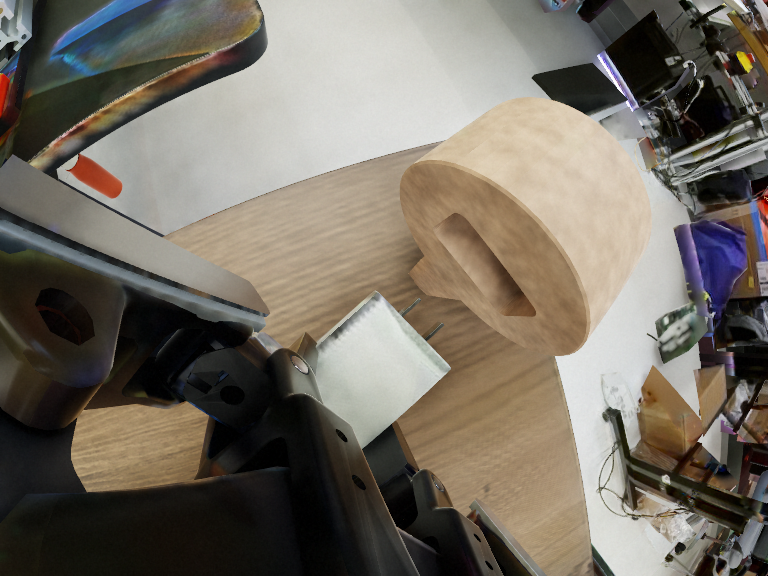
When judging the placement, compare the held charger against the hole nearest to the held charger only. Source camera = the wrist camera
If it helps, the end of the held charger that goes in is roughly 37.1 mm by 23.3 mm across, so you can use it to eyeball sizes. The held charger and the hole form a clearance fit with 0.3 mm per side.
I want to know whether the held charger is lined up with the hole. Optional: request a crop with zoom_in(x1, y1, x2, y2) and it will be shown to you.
zoom_in(310, 150, 640, 480)
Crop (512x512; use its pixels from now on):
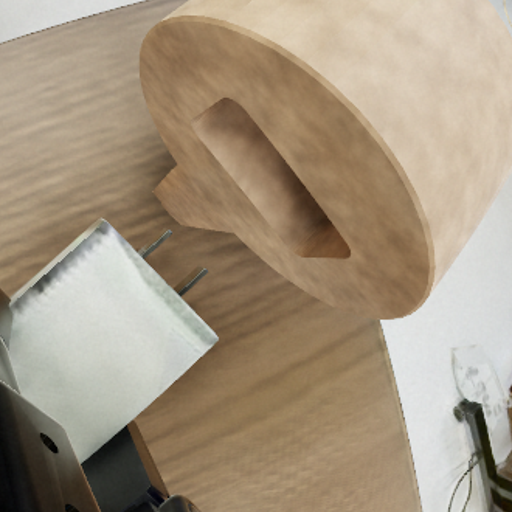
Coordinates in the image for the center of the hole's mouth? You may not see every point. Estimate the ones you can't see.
(268, 185)
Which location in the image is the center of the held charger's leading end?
(186, 249)
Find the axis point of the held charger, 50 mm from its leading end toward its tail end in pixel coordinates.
(28, 393)
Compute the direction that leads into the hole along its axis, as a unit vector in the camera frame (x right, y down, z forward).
[0.74, -0.65, 0.17]
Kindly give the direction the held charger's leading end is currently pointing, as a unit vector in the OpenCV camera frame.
[0.74, -0.67, 0.07]
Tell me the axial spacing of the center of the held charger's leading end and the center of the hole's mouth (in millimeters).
14.5 mm
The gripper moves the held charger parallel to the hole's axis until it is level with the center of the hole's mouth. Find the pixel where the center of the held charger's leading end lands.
(229, 208)
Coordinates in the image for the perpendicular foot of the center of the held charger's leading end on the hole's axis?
(216, 235)
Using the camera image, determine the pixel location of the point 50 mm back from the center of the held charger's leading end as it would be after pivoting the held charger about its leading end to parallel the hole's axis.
(24, 396)
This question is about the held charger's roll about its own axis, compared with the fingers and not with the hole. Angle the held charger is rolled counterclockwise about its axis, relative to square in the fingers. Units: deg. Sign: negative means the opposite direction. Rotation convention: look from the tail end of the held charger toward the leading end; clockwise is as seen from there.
7
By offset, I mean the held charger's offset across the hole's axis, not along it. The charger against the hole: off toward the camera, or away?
away
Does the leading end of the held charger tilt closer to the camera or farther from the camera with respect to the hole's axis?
Closer
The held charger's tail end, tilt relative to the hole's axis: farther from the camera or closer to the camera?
Farther
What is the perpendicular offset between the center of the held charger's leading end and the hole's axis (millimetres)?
25.4 mm
